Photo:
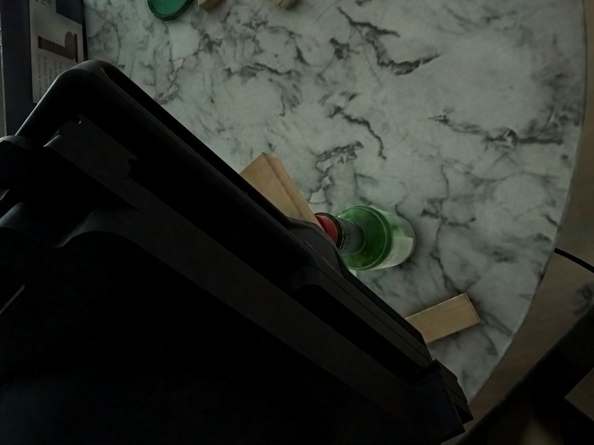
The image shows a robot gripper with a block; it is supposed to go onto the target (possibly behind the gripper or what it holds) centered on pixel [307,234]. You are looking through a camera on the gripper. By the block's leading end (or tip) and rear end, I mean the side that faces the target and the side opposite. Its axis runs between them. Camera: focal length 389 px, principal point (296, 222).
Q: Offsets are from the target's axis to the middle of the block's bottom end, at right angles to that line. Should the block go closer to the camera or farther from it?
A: Farther
